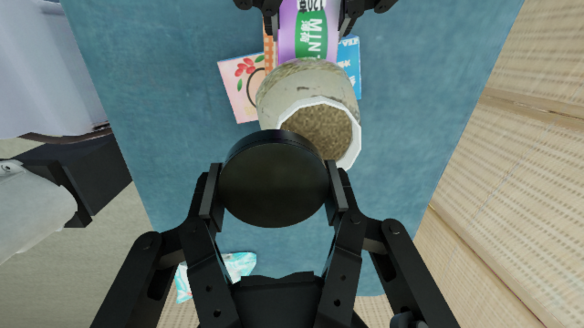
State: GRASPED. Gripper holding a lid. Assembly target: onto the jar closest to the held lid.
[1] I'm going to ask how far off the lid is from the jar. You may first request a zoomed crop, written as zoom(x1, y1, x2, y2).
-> zoom(160, 10, 440, 290)
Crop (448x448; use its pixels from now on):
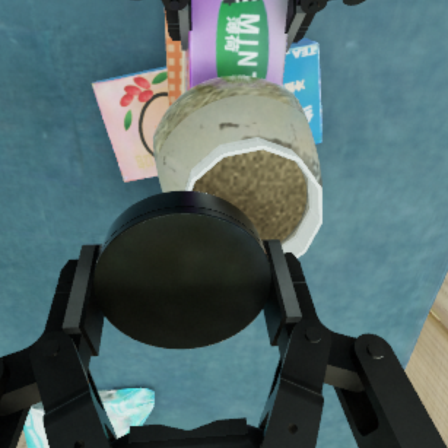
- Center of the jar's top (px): (252, 219)
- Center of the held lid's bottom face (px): (183, 263)
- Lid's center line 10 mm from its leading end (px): (184, 279)
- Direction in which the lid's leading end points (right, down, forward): [-0.09, -0.55, 0.83]
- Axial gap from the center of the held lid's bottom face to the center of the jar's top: 7.1 mm
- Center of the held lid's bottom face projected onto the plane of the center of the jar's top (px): (184, 254)
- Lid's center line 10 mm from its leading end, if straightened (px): (183, 277)

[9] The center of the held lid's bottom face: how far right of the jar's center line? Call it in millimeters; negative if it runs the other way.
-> -29.8

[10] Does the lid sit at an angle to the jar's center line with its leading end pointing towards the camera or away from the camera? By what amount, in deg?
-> Towards, 4 degrees

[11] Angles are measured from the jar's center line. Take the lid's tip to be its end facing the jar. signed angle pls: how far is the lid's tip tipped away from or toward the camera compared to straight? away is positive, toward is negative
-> -4°

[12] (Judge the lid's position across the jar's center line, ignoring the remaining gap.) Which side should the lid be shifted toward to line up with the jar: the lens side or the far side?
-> the lens side

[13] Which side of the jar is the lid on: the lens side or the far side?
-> the far side

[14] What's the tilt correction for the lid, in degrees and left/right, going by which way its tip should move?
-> 3° right
